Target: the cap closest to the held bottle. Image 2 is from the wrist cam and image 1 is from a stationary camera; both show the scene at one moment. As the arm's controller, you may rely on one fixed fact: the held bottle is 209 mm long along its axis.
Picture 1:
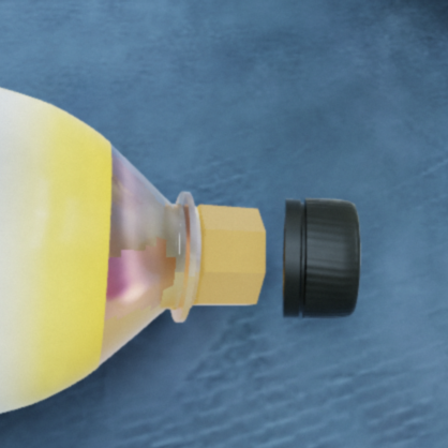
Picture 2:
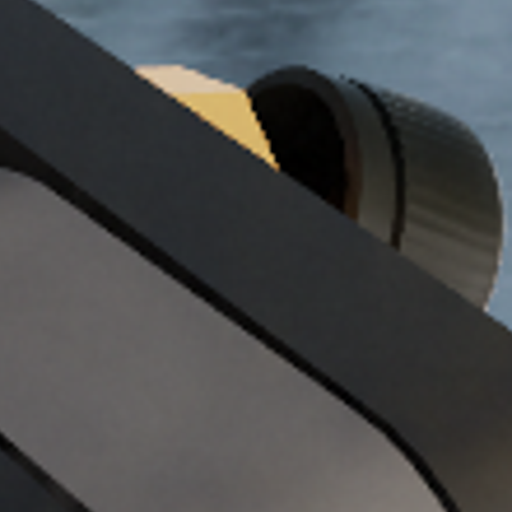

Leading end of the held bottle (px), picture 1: (252, 257)
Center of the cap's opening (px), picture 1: (283, 258)
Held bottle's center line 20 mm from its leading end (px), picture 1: (164, 255)
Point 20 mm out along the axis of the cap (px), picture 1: (198, 257)
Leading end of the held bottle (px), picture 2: (196, 193)
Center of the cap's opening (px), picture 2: (263, 211)
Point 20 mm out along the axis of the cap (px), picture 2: (80, 165)
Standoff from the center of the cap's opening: 7.5 mm
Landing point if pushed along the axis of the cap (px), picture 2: (263, 210)
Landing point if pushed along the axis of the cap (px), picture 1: (283, 258)
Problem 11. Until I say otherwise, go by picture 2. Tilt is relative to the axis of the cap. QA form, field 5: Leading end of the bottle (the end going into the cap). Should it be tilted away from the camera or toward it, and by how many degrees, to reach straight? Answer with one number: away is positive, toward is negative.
-10°
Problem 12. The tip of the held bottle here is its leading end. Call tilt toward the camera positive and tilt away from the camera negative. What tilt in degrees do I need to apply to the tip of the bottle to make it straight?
+10°
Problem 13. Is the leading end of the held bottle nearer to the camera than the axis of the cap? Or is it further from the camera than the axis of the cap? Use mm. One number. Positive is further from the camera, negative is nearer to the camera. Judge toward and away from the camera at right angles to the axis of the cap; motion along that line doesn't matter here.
0.1
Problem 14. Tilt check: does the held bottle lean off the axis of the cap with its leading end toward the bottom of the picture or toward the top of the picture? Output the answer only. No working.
Up
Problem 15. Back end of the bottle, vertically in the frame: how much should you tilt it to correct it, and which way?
15°, up
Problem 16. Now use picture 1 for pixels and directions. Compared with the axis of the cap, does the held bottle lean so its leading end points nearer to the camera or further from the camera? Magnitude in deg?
Further, 18°
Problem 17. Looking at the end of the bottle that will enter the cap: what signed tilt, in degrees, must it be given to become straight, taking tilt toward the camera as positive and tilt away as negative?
18°
